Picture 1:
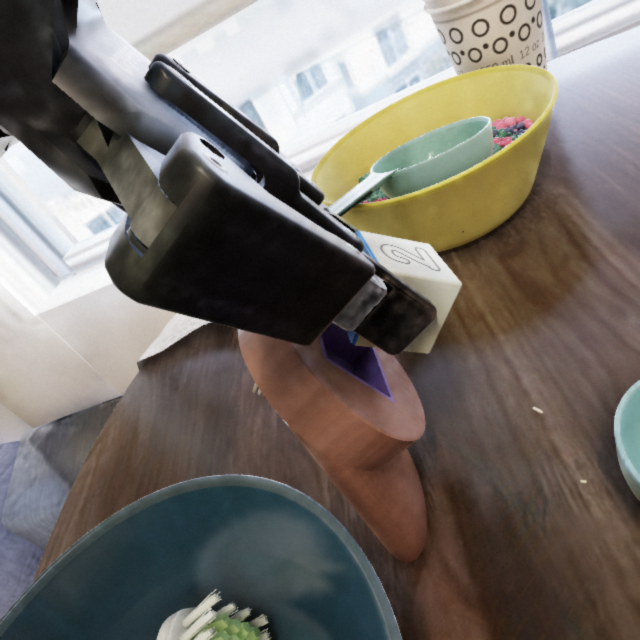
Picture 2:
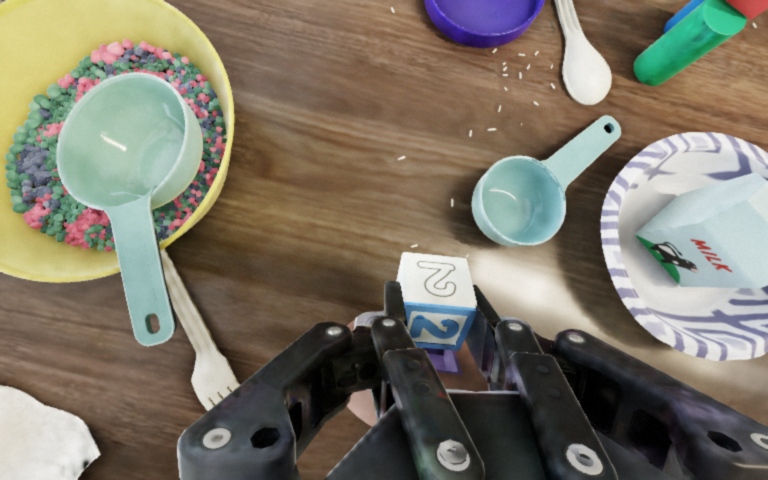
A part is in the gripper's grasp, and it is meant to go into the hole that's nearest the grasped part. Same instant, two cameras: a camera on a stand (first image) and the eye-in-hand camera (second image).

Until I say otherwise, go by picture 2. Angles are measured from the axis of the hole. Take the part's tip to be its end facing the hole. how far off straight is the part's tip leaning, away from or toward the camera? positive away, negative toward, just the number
+25°
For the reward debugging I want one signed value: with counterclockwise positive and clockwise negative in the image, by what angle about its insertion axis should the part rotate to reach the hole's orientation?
-4°
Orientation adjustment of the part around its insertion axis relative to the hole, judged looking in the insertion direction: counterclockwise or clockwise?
clockwise
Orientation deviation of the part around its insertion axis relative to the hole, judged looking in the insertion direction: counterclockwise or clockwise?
counterclockwise
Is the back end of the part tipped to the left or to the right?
right
